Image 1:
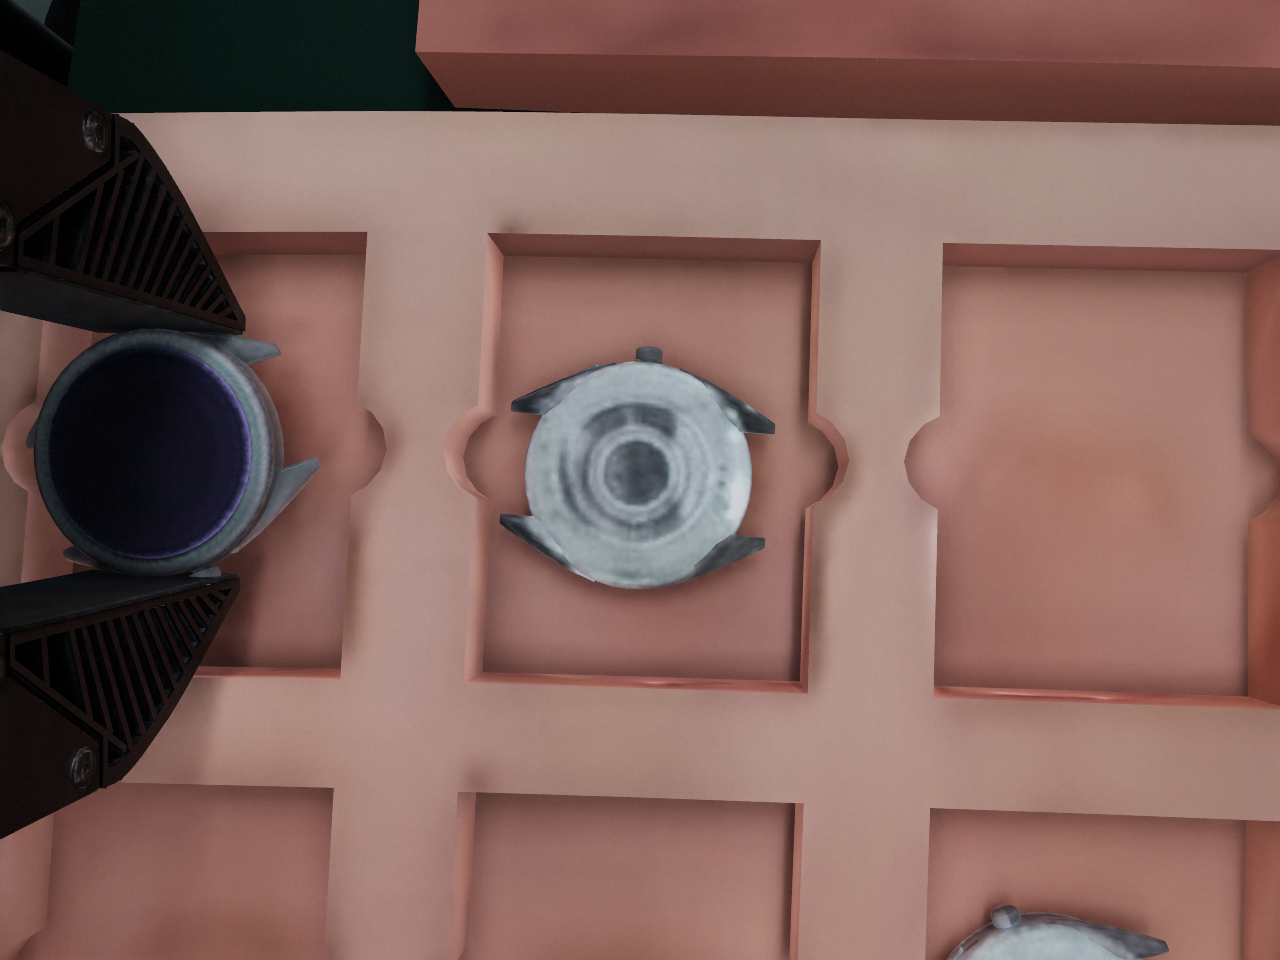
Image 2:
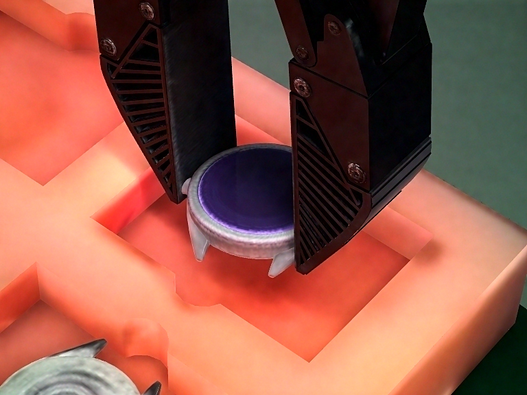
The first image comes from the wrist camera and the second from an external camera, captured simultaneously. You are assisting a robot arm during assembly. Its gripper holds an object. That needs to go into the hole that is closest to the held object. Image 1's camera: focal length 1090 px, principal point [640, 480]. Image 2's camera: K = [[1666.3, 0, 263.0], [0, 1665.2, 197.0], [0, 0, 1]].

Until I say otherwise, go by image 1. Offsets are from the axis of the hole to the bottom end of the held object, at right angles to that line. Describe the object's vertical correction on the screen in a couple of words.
Move it up
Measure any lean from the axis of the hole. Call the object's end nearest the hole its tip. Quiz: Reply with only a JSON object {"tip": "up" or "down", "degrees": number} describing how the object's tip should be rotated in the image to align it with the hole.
{"tip": "down", "degrees": 4}
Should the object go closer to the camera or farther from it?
Closer
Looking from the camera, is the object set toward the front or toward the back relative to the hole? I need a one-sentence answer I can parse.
It is set toward the back.
